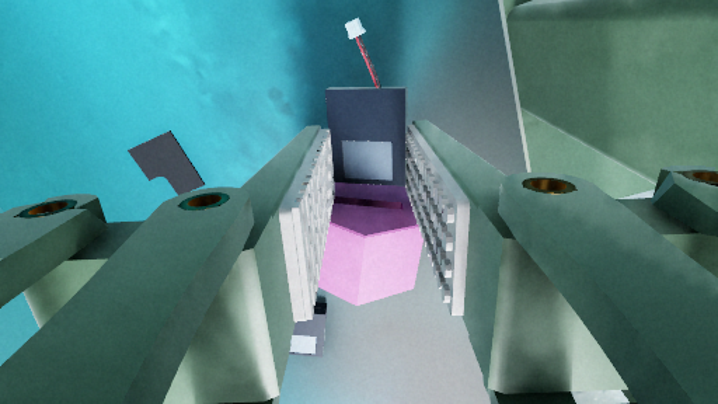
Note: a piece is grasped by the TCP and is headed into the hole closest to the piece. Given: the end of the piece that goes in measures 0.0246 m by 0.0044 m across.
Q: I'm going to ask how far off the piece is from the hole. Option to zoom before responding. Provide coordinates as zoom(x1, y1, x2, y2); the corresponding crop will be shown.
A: zoom(210, 0, 530, 320)
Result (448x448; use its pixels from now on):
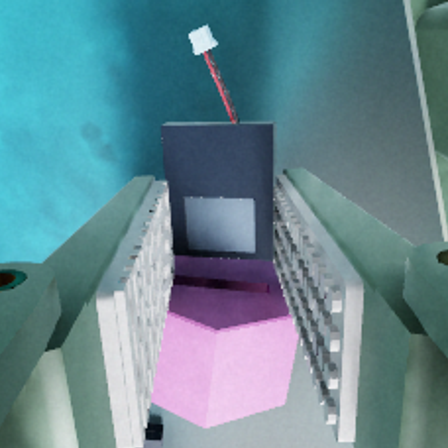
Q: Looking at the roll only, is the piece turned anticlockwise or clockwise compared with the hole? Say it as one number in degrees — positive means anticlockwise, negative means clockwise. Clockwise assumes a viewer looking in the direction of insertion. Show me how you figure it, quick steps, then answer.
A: Across its leading end, its midline runs from (174, 252) to (274, 257)
Matched to the hole, that would run from (171, 256) to (274, 252)
So it's rolled about 14° clockwise
Answer: -14
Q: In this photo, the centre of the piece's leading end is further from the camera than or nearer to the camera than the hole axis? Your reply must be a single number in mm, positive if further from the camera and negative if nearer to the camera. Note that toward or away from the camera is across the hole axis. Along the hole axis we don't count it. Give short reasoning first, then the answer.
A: Leading end at (223, 254), hole at (217, 283)
Gap along the axis ≈ 7.7 mm
Pushed straight in, it lands at (219, 283)
Its miss has a component of 0.5 px further from the camera
Scale that way ≈ 1.76 px/mm
Offset = 0.5 / 1.76 = 0.3 mm
Answer: 0.3
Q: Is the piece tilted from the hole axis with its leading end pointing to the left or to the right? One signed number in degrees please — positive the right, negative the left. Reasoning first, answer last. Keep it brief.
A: Leading end at (223, 254)
30 mm back along its center line: (217, 125)
If it were straight, that would be at (238, 125)
The difference has a component of 20.7 px to the left
At about 4.66 px/mm, that's 20.7 / 4.66 = 4.4 mm
Its rear end leans asin(4.4 / 30) = 8° that way, so its leading end points to the right
Answer: 8
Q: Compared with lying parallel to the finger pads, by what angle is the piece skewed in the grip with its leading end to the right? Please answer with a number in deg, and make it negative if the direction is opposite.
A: 0
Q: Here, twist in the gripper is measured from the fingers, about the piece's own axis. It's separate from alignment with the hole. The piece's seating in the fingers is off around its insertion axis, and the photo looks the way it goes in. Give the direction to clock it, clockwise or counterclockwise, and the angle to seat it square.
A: counterclockwise, 15°
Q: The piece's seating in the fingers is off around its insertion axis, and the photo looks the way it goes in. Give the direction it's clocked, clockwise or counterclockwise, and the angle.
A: clockwise, 15°
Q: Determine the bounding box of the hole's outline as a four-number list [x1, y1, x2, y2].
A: [164, 274, 270, 293]
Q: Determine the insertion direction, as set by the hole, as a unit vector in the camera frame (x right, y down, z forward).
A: [-0.10, 0.90, 0.43]
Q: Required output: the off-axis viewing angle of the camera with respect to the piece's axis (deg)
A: 68°
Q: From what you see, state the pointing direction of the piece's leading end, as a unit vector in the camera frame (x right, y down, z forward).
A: [0.05, 0.90, 0.43]
